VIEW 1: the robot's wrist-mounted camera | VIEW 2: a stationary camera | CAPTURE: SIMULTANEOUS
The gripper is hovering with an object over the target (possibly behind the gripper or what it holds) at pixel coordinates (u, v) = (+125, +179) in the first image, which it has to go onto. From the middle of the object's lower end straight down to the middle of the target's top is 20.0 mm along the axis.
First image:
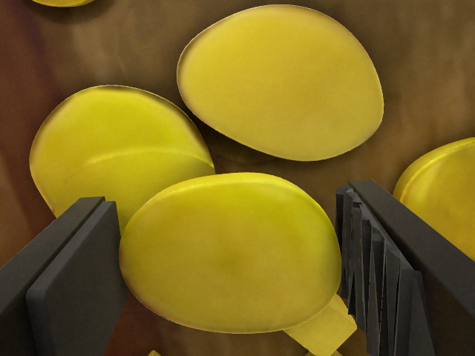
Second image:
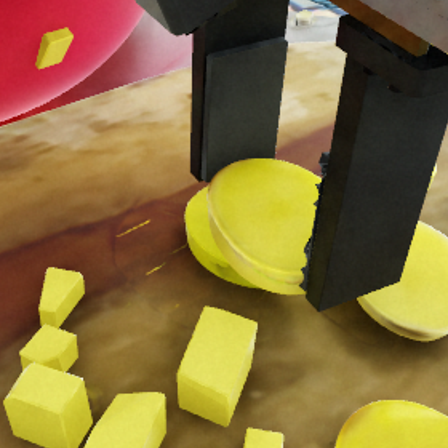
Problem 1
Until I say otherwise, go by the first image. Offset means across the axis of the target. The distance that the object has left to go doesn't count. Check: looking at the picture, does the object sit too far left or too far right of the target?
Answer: Too far right

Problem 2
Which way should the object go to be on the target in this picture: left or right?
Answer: left

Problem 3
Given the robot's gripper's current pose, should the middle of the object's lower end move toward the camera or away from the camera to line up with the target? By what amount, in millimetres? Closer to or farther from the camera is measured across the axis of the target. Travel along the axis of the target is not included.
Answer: 3.7 mm toward

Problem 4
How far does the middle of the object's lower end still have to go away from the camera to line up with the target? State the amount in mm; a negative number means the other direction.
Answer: -3.7

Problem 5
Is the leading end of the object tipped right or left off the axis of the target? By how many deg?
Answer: 1° right
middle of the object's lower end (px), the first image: (230, 244)
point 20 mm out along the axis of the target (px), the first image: (110, 200)
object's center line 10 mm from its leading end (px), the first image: (231, 261)
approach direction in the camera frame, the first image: [-0.04, -0.28, 0.96]
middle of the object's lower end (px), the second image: (276, 235)
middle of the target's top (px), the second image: (260, 215)
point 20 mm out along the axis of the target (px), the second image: (265, 170)
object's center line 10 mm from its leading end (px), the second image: (280, 210)
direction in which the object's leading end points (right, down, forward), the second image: [0.01, 0.75, 0.66]
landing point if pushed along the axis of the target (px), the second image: (270, 281)
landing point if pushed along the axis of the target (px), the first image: (229, 218)

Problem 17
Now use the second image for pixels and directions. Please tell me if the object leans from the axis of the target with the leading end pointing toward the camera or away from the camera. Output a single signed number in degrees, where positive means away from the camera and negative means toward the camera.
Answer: -1

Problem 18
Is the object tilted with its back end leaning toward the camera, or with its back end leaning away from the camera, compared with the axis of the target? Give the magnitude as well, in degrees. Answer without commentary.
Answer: 1° away
